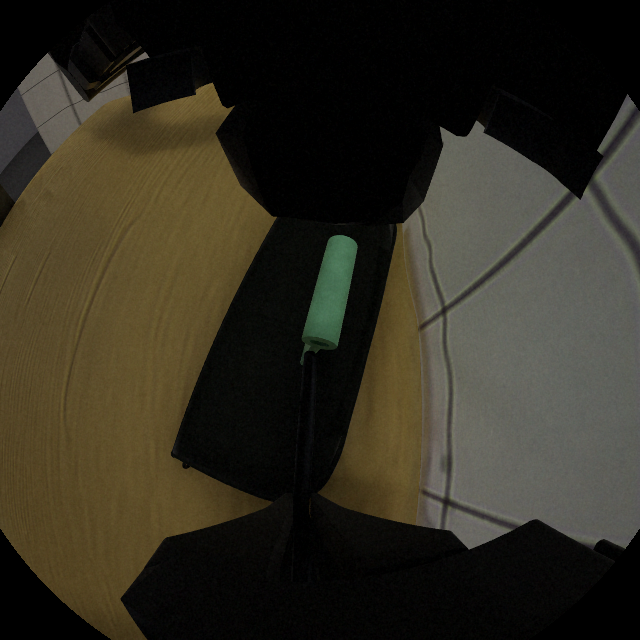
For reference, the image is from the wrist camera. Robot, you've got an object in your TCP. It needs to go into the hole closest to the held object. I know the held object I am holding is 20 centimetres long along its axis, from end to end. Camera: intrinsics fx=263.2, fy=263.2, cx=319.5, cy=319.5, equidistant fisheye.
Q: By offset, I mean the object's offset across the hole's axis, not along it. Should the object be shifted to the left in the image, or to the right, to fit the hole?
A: It should be shifted to the right.

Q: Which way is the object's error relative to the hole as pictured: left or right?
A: Left

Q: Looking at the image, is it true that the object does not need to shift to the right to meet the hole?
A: No

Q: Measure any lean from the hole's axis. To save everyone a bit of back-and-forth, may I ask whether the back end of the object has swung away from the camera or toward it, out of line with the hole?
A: Away

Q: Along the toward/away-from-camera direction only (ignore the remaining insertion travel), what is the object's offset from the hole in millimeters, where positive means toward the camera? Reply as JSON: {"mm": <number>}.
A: {"mm": -2.2}

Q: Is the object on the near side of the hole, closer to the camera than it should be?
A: No

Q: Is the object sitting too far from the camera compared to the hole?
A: Yes

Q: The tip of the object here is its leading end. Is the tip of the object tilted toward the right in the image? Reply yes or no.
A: no
